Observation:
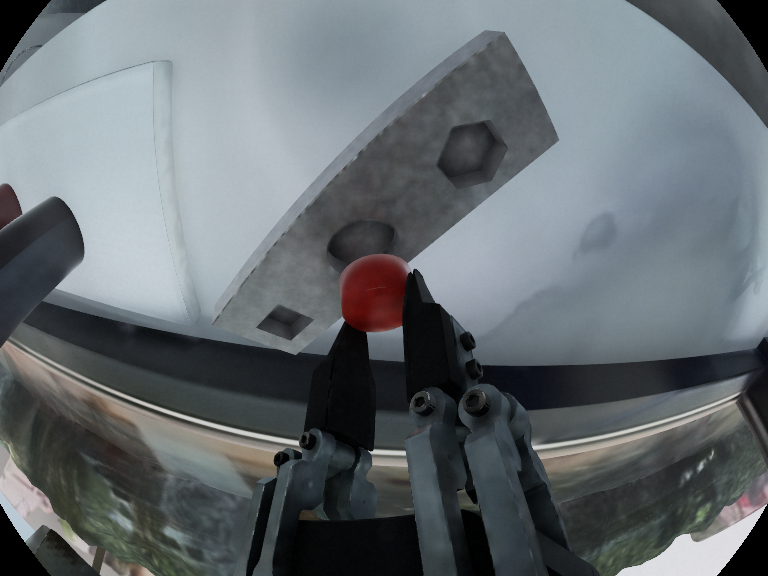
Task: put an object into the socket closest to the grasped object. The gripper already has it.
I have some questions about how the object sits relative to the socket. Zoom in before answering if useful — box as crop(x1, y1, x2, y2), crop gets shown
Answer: crop(310, 180, 480, 350)
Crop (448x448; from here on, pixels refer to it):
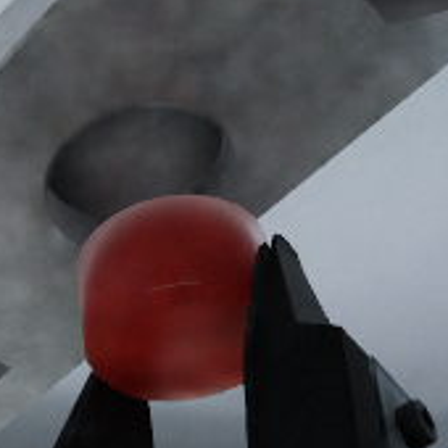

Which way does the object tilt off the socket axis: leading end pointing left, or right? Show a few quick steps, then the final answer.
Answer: Leading end at (173, 263)
10 mm back along its center line: (182, 313)
If it were straight, that would be at (187, 309)
The difference has a component of 5.3 px left
At about 6.54 px/mm, that's 5.3 / 6.54 = 0.8 mm
Its back end leans asin(0.8 / 10) = 5° that way, so its leading end points right
Final answer: Right

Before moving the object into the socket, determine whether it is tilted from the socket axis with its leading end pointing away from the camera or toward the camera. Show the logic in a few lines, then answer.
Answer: If it were straight, the object would be seen about 47° from end-on
It's seen about 50° from end-on
Its back end leans 50 - 47 = 3° away from the camera, so its leading end points toward the camera
Final answer: Toward

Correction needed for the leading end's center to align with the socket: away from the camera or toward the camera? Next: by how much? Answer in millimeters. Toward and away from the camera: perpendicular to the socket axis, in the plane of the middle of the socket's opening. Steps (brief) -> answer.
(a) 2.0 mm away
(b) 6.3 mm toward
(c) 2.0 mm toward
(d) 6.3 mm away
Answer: Leading end at (173, 263), socket at (142, 184)
Gap along the axis ≈ 13.4 mm
Pushed straight in, it lands at (156, 209)
Its miss has a component of 27.7 px away from the camera
Scale that way ≈ 4.38 px/mm
Offset = 27.7 / 4.38 = 6.3 mm
Final answer: b

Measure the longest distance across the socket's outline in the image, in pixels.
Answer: 199

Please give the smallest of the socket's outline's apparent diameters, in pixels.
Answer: 150

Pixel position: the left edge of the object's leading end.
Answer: (79, 285)

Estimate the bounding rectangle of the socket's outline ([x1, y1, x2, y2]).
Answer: [42, 101, 238, 256]

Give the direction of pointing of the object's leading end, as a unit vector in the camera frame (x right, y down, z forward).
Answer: [-0.16, -0.77, 0.62]

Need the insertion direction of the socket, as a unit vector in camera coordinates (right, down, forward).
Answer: [-0.23, -0.72, 0.66]

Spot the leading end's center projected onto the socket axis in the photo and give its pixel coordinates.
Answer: (158, 239)
